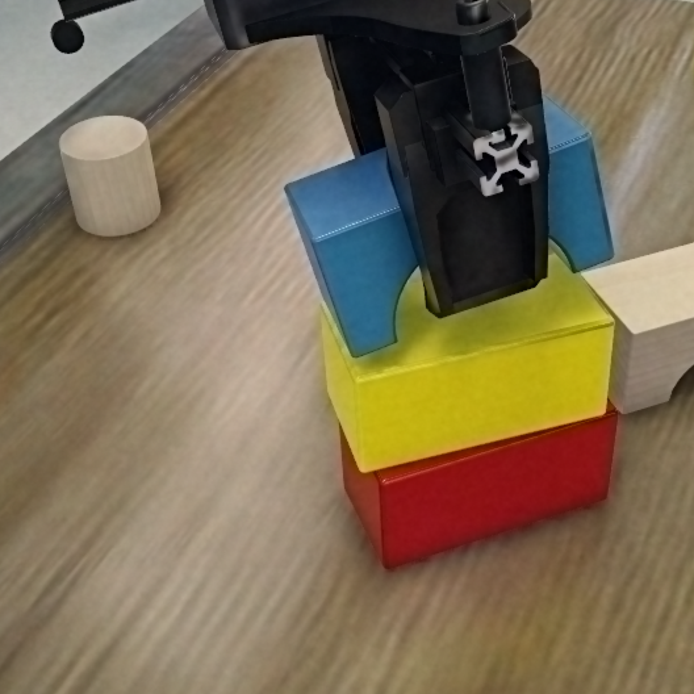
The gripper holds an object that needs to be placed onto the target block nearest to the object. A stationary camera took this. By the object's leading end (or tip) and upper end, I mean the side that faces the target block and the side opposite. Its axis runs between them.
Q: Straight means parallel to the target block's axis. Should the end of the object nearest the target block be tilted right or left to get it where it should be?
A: left
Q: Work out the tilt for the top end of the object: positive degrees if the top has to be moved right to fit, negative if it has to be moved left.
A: +14°
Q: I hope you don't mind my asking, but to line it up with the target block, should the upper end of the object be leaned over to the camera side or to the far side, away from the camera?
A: Camera side
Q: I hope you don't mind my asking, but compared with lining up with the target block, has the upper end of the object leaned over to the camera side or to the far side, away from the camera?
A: Far side
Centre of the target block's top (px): (465, 309)
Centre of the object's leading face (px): (465, 278)
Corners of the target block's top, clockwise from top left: (318, 299), (563, 247), (617, 320), (353, 380)
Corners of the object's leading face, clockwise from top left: (322, 297), (564, 203), (619, 257), (353, 361)
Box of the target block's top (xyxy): [318, 247, 617, 380]
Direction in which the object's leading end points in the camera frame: [0.27, 0.80, 0.54]
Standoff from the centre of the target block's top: 9 mm
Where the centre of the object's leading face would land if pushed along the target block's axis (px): (464, 310)
